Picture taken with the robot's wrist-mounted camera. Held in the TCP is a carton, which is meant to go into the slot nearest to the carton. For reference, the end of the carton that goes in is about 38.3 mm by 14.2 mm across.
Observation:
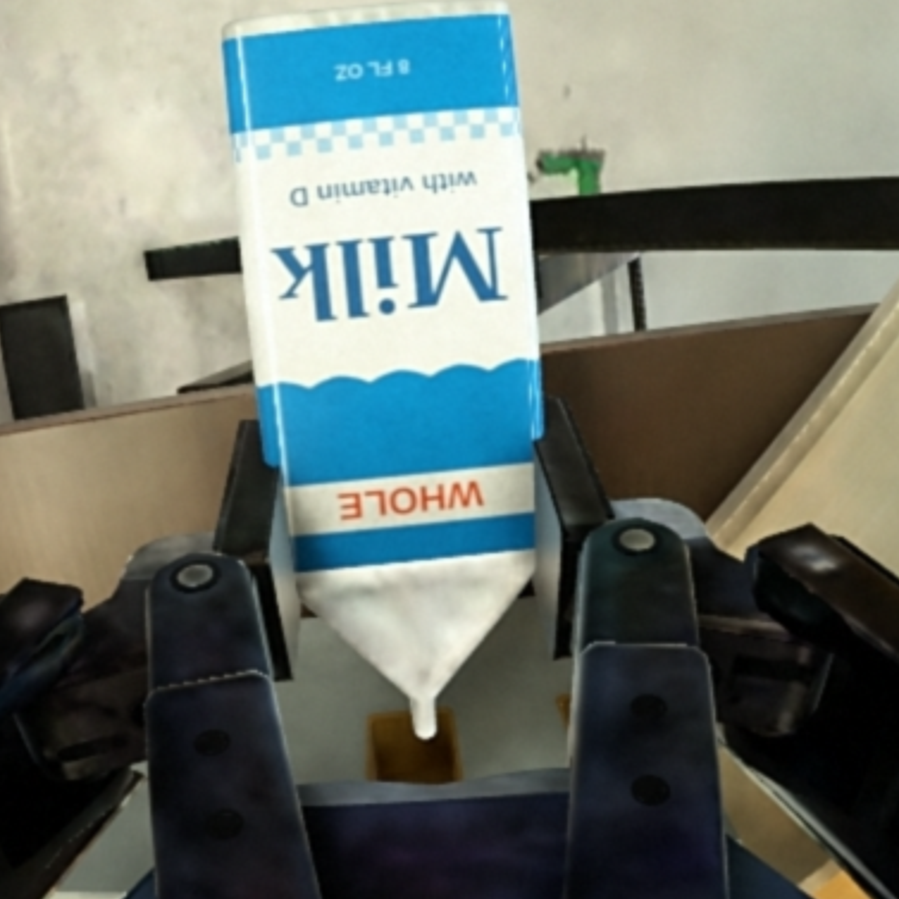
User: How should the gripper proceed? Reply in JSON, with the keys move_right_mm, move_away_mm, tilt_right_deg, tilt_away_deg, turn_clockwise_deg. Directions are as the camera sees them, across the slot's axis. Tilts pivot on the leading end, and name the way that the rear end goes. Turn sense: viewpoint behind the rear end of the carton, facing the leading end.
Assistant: {"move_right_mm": -1.8, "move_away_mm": 2.1, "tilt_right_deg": -1, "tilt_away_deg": -1, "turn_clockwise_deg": 2}
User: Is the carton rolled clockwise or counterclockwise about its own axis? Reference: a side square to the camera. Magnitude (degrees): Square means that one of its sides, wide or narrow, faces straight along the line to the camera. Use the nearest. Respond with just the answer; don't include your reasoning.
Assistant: counterclockwise, 2 degrees
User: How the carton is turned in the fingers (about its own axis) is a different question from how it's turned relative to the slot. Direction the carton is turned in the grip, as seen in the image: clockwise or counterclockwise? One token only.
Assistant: counterclockwise
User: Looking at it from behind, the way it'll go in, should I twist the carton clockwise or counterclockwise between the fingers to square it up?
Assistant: clockwise
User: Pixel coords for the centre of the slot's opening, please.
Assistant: (413, 770)
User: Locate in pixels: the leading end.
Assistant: (417, 686)
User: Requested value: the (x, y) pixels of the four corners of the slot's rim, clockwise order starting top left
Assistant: (371, 719), (449, 712), (465, 832), (370, 840)
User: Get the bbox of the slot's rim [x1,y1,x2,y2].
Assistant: [370, 712, 465, 840]
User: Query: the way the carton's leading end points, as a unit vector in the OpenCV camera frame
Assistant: [0.10, 0.96, 0.26]
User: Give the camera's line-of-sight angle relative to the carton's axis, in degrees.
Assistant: 62 degrees
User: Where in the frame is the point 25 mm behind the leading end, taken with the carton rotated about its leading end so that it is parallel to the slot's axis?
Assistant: (404, 549)
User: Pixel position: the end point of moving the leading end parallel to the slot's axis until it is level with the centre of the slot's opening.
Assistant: (424, 776)
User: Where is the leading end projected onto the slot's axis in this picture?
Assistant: (405, 681)
